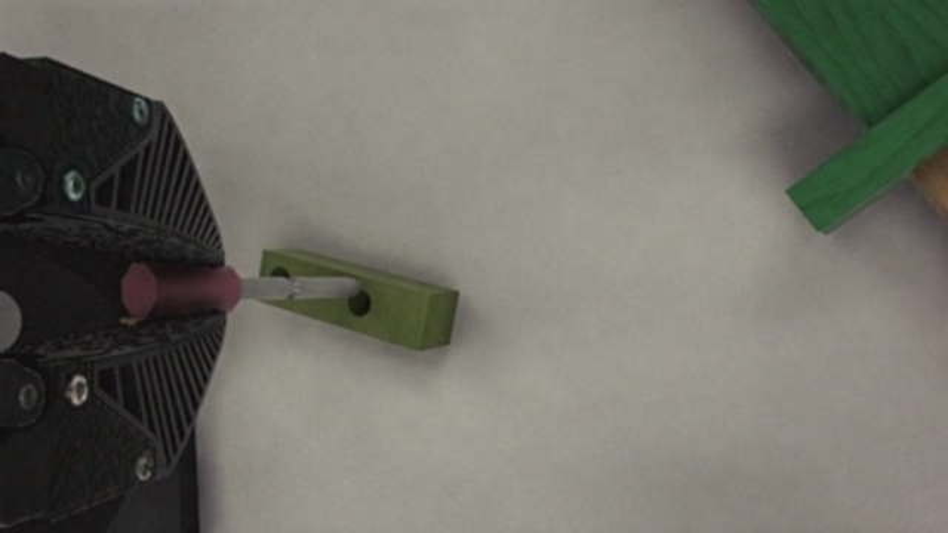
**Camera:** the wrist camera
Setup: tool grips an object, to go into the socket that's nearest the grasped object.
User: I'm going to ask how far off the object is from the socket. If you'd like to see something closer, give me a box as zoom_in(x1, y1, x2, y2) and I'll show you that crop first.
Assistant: zoom_in(240, 200, 390, 350)
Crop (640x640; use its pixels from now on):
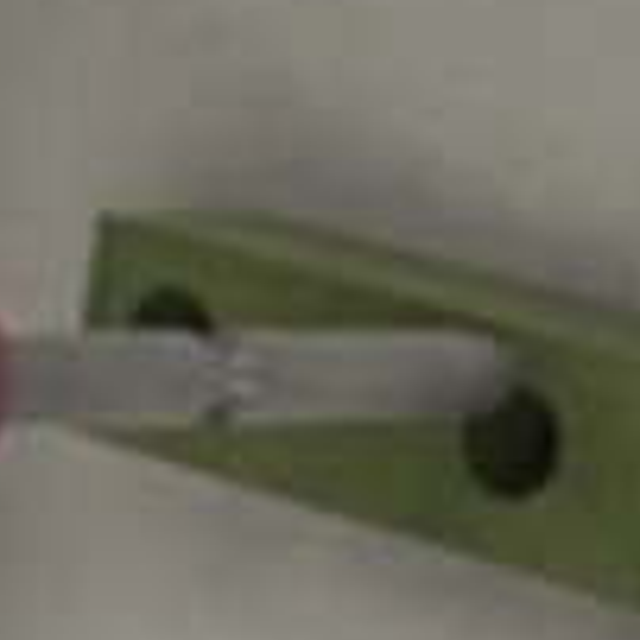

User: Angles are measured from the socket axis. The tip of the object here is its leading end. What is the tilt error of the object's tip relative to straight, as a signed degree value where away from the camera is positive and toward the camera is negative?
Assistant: -3°

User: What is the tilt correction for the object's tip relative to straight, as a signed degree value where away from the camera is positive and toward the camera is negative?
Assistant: +3°

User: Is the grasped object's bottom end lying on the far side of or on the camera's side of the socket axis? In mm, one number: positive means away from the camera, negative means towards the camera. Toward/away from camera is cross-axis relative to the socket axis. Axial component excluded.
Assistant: -0.5

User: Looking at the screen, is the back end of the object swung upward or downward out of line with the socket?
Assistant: upward

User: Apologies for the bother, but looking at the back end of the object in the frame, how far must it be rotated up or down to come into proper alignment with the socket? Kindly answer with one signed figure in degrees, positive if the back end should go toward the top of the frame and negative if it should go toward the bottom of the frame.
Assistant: -2°
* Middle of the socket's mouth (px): (510, 441)
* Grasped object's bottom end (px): (506, 374)
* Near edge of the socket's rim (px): (560, 437)
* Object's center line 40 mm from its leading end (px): (117, 379)
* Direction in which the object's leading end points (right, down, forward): [0.49, 0.01, 0.87]

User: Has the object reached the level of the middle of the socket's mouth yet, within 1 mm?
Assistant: Yes
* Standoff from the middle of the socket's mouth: 0.5 mm
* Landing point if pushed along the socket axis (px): (510, 373)
